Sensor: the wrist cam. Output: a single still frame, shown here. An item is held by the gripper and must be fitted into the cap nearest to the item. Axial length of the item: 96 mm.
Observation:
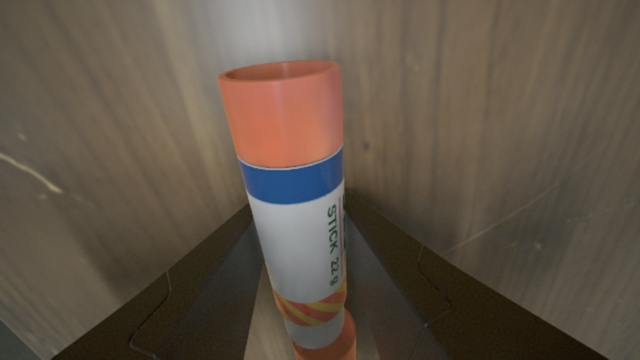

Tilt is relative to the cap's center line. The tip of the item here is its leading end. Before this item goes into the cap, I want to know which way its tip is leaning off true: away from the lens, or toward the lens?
Away from the lens
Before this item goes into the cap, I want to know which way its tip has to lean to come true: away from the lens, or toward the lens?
Toward the lens
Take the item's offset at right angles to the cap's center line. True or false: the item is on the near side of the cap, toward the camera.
False
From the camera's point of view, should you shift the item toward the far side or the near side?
The near side
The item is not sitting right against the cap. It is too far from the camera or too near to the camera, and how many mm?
Too far from the camera, by 2 mm.
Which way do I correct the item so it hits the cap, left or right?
right
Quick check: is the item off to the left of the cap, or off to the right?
It's off to the left.
